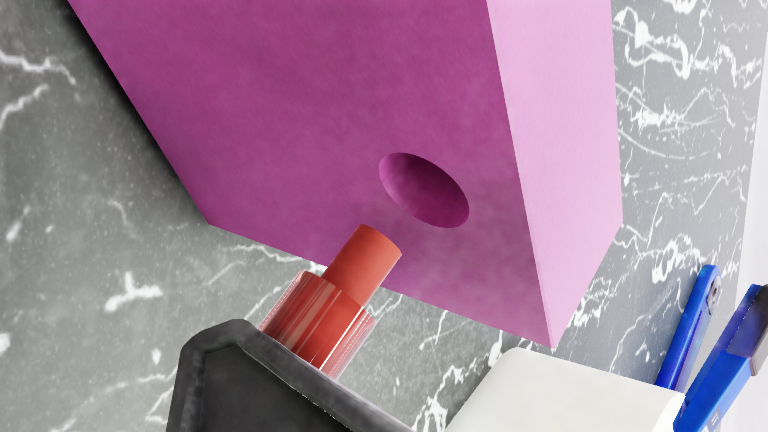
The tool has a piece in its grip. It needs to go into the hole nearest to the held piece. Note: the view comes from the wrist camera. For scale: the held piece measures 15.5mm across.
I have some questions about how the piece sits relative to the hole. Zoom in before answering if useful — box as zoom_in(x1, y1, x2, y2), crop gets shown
zoom_in(200, 20, 590, 410)
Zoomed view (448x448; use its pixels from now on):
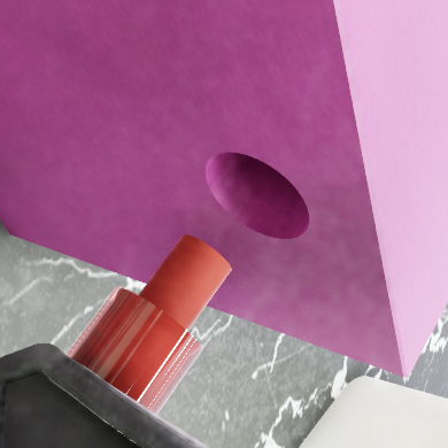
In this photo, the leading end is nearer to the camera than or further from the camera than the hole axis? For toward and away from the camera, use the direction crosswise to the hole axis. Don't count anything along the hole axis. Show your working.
Leading end at (206, 253), hole at (256, 197)
Gap along the axis ≈ 15.1 mm
Pushed straight in, it lands at (257, 183)
Its miss has a component of 11.3 px nearer to the camera
Scale that way ≈ 3.35 px/mm
Offset = 11.3 / 3.35 = 3.4 mm
So: Nearer
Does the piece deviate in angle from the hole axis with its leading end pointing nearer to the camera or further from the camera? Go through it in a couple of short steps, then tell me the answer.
If it were straight, the piece would be seen about 63° from end-on
It's seen about 76° from end-on
Its tail end leans 76 - 63 = 13° further from the camera, so its leading end points nearer to the camera
So: Nearer
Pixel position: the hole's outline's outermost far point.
(238, 221)
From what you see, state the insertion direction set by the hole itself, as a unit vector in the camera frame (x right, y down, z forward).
[0.52, -0.70, 0.48]
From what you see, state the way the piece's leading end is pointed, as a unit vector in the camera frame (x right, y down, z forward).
[0.57, -0.78, 0.26]
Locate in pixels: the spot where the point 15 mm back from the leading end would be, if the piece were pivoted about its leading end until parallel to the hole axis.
(150, 329)
